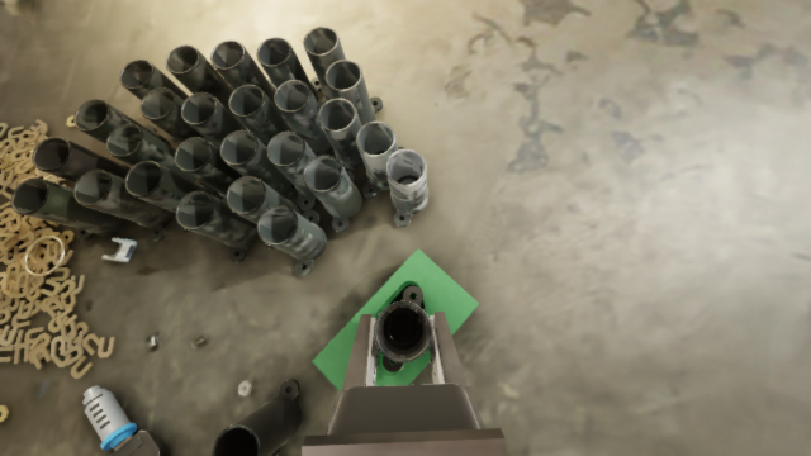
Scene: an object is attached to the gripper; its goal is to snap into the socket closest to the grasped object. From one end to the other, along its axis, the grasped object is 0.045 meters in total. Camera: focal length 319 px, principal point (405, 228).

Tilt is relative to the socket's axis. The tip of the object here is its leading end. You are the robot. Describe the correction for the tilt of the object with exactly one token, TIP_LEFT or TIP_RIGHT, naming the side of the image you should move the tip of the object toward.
TIP_RIGHT

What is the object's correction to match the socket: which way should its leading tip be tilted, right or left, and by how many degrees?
Right, 3.5 degrees

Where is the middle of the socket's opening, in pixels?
(400, 326)

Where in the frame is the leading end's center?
(403, 327)

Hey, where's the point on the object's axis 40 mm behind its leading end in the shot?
(403, 330)

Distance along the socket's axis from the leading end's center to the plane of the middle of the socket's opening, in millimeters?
Can't tell exactly when looking along the axis: probably 0 to 10 mm. A side view would settle it.

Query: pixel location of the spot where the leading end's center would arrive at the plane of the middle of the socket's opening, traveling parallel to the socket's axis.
(403, 327)
